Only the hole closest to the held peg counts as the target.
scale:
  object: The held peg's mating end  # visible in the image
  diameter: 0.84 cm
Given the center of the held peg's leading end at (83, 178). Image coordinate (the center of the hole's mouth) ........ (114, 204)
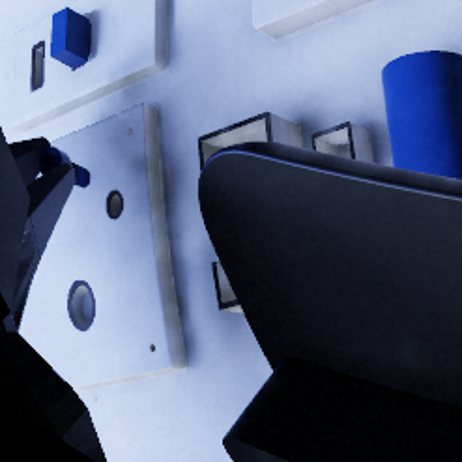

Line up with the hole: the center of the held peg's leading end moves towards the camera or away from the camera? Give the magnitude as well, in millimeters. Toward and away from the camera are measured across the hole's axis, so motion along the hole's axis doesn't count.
Towards, 6.3 mm
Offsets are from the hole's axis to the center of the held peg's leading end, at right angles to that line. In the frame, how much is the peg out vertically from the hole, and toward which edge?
6.7 mm, toward the top edge
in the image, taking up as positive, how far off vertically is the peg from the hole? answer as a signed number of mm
+6.7 mm
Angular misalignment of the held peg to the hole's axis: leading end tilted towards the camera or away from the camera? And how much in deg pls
Away, 20°
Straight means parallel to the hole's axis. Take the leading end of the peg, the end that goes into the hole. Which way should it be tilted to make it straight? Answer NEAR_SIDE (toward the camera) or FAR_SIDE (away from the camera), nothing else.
NEAR_SIDE
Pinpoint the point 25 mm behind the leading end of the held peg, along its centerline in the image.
(53, 164)
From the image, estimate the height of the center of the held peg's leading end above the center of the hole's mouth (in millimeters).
15.3 mm
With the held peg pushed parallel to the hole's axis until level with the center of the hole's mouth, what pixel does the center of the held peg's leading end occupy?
(108, 186)
